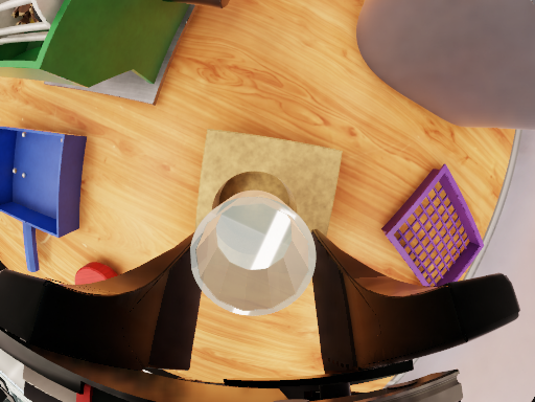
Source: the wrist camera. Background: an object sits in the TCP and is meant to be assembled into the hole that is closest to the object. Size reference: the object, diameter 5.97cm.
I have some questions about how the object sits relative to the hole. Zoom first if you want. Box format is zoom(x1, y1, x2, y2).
zoom(190, 120, 360, 290)
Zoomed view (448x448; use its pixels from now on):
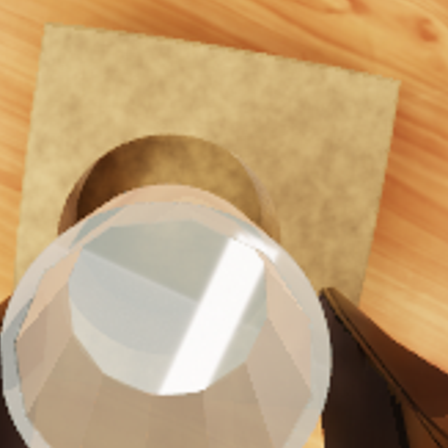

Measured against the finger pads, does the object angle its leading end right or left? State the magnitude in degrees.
0 degrees

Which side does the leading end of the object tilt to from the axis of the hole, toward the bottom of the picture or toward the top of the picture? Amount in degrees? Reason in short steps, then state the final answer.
Leading end at (168, 293)
50 mm back along its center line: (165, 346)
If it were straight, that would be at (168, 363)
The difference has a component of 17.6 px toward the top of the picture
At about 4.62 px/mm, that's 17.6 / 4.62 = 3.8 mm
Its back end leans asin(3.8 / 50) = 4° that way, so its leading end points toward the bottom of the picture
Answer: down, 4 degrees

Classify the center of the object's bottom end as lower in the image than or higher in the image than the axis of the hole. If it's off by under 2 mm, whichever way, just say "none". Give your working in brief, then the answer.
Leading end at (168, 293), hole at (169, 248)
Gap along the axis ≈ 5.1 mm
Pushed straight in, it lands at (168, 288)
Its miss has a component of 39.5 px toward the bottom of the picture
Scale that way ≈ 3.46 px/mm
Offset = 39.5 / 3.46 = 11.4 mm
Answer: lower

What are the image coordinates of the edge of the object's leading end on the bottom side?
(169, 395)

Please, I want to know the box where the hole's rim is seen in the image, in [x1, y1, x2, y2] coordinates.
[56, 134, 280, 354]

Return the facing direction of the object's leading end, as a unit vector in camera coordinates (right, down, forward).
[-0.04, -0.09, 1.00]

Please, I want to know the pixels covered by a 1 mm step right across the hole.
3.6
